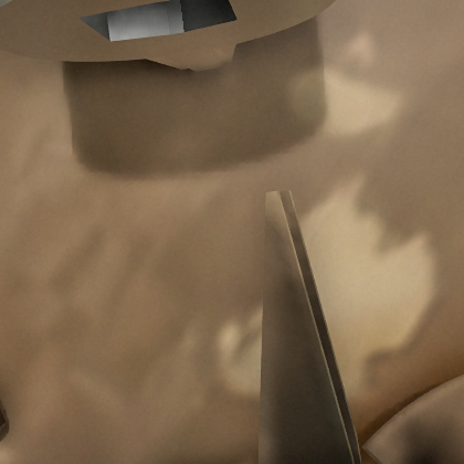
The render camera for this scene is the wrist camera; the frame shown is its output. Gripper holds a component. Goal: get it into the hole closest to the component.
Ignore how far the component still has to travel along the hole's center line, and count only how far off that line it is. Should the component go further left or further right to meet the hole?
left
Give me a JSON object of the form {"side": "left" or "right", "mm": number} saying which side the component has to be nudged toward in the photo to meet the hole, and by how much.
{"side": "left", "mm": 9.3}
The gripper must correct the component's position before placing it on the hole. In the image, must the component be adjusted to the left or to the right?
To the left
